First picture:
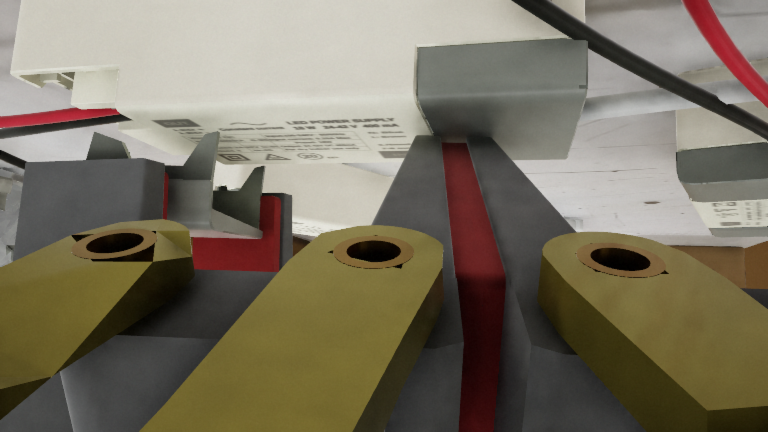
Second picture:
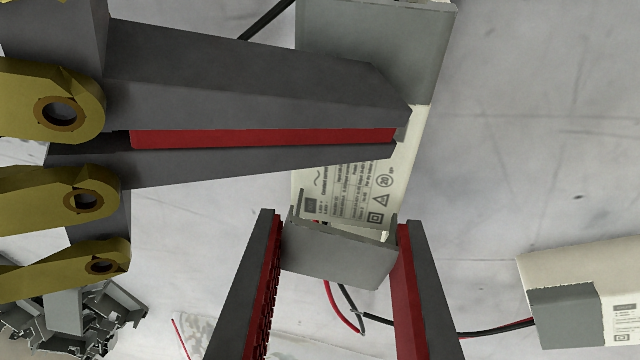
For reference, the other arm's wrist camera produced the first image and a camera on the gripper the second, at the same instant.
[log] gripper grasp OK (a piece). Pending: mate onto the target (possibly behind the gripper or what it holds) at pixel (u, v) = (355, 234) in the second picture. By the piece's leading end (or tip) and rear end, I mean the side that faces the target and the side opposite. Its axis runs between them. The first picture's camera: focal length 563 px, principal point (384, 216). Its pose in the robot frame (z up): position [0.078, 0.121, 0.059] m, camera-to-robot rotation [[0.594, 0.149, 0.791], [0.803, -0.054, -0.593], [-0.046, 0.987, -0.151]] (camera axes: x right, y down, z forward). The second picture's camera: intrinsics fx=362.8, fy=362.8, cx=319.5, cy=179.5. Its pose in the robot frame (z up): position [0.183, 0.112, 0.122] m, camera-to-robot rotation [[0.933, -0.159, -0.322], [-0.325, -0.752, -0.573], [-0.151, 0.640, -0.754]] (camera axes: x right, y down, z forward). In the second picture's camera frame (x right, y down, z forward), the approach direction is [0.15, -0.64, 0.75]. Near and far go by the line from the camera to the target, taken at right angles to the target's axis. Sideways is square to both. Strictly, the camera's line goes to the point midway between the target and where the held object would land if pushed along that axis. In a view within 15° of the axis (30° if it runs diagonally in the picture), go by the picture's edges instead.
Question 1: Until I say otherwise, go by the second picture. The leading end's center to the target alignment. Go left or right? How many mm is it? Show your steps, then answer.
Leading end at (339, 220), target at (355, 234)
Gap along the axis ≈ 3.6 mm
Pushed straight on, it lands at (340, 213)
Its miss has a component of 17.3 px left
Scale that way ≈ 2.61 px/mm
Offset = 17.3 / 2.61 = 6.6 mm
Answer: 6.6 mm right
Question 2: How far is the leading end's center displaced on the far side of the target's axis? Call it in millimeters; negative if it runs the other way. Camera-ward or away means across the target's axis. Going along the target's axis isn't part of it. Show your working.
The second picture: leading end at (339, 220), target at (355, 234)
The first picture: leading end at (192, 150), target at (171, 143)
Let g be the gap along the axis, d the offset away from the second picture's camera, and s the offset to the right in the second picture
s ≈ -6.6 mm
In the second picture it looks -4.2 mm out along the axis: 0.75 g + 0.66 d + 0.02 s = -4.2
In the first picture it looks 4.1 mm across the axis (right is positive): -0.8 d + 0.6 s = 4.1
Solving: g = 3.4 mm, d = -10.1 mm
Answer: -10.1
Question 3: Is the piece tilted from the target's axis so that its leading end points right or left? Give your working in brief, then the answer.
Leading end at (339, 220)
10 mm back along its center line: (338, 241)
If it were straight, that would be at (336, 241)
The difference has a component of 2.0 px right
At about 2.88 px/mm, that's 2.0 / 2.88 = 0.7 mm
Its rear end leans asin(0.7 / 10) = 4° that way, so its leading end points left
Answer: left
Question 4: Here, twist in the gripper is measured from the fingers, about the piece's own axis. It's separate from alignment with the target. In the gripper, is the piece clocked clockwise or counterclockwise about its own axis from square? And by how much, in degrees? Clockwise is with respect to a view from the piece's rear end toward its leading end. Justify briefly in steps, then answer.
Across its leading end, its midline runs from (293, 208) to (385, 232)
Square in the fingers, that would run from (292, 216) to (388, 225)
So it's rolled about 13° clockwise
Answer: 13° clockwise
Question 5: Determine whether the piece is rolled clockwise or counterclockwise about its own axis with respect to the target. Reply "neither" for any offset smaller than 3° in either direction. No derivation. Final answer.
clockwise
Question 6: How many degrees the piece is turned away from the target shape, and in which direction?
12° clockwise
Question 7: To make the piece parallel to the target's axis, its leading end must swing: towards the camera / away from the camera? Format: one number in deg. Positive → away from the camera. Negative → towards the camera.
0
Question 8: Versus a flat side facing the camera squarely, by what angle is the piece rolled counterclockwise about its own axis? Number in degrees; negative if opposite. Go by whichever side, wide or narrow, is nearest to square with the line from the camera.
-16
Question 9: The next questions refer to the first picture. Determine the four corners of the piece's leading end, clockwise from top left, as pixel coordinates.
(93, 128), (217, 131), (265, 166), (174, 163)
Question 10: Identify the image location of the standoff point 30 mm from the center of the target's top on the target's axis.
(157, 279)
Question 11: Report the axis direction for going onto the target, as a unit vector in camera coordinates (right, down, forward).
[0.05, -0.99, 0.15]
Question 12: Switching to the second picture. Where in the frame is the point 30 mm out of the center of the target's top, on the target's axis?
(348, 302)
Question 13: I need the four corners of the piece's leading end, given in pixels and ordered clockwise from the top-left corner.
(300, 187), (397, 213), (374, 249), (286, 227)
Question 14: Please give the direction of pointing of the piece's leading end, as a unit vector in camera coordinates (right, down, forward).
[0.08, -0.65, 0.76]
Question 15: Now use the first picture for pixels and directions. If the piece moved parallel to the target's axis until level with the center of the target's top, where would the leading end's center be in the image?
(194, 132)
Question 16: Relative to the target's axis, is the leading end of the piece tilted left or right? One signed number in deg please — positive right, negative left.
-2
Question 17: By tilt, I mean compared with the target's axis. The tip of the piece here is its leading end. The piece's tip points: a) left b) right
a
